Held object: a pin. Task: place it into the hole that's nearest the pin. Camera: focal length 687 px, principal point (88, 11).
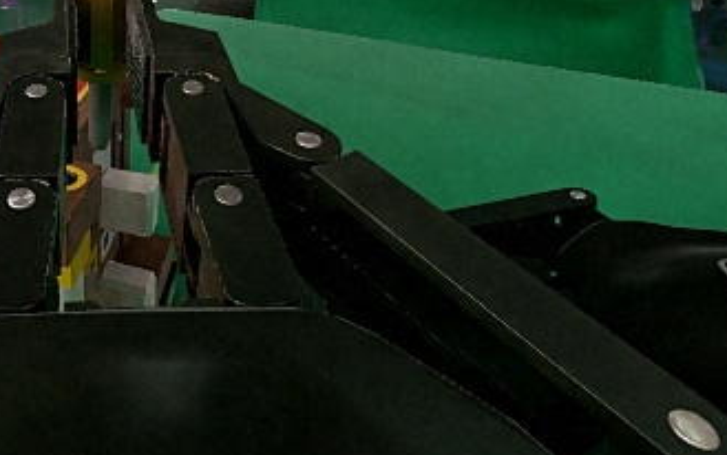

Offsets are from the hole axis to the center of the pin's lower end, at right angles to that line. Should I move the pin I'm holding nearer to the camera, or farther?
I should move it farther.

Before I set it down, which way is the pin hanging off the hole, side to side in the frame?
Right

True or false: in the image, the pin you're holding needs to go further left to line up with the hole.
True

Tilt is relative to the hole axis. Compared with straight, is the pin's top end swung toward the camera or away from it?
The top end is swung toward the camera.

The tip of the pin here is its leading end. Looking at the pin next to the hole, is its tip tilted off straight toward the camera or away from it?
Its tip is tilted off away from the camera.

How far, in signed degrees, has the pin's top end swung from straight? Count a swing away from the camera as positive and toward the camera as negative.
-9.3°
